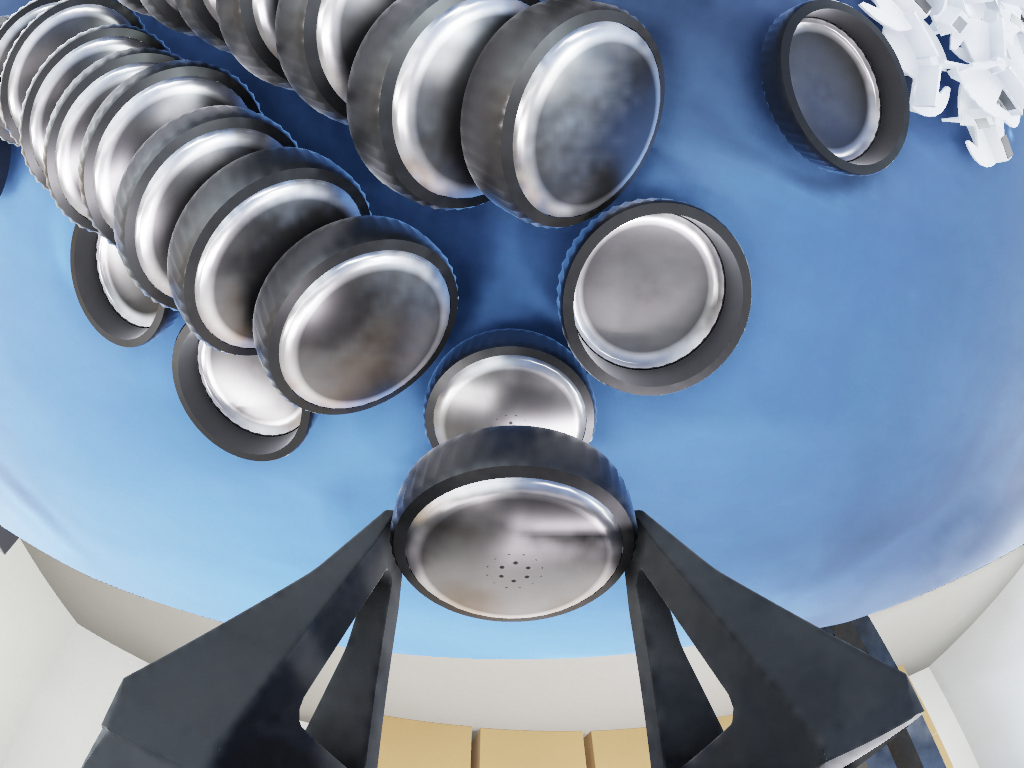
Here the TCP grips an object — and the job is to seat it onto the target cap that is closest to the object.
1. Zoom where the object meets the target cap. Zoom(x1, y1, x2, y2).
zoom(380, 380, 760, 760)
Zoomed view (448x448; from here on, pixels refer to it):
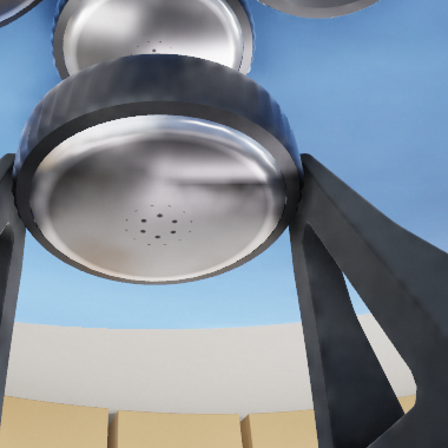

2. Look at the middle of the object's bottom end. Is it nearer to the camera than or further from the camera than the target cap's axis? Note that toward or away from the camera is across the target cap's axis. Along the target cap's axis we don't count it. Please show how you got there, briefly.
Leading end at [157, 165], target cap at [153, 60]
Gap along the axis ≈ 37.5 mm
Pushed straight on, it lands at [154, 66]
Its miss has a component of 5.8 px further from the camera
Scale that way ≈ 3.14 px/mm
Offset = 5.8 / 3.14 = 1.8 mm
So: further

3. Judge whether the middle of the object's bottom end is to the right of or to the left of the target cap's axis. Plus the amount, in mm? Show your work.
Leading end at [157, 165], target cap at [153, 60]
Gap along the axis ≈ 37.5 mm
Pushed straight on, it lands at [154, 66]
Its miss has a component of 1.3 px to the right
Scale that way ≈ 3.77 px/mm
Offset = 1.3 / 3.77 = 0.3 mm
So: right, 0.3 mm

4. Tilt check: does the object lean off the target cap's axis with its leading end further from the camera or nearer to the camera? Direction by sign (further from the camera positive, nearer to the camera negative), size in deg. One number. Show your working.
If it were straight, the object would be seen about 44° from end-on
It's seen about 45° from end-on
Its back end leans 45 - 44 = 1° further from the camera, so its leading end points nearer to the camera
So: -1
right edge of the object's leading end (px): [291, 159]
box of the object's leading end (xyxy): [21, 50, 292, 245]
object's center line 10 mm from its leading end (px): [158, 201]
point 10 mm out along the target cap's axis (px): [153, 82]
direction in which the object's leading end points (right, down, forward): [-0.01, -0.46, 0.89]
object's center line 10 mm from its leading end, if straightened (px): [158, 200]
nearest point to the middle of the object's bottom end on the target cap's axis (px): [155, 159]
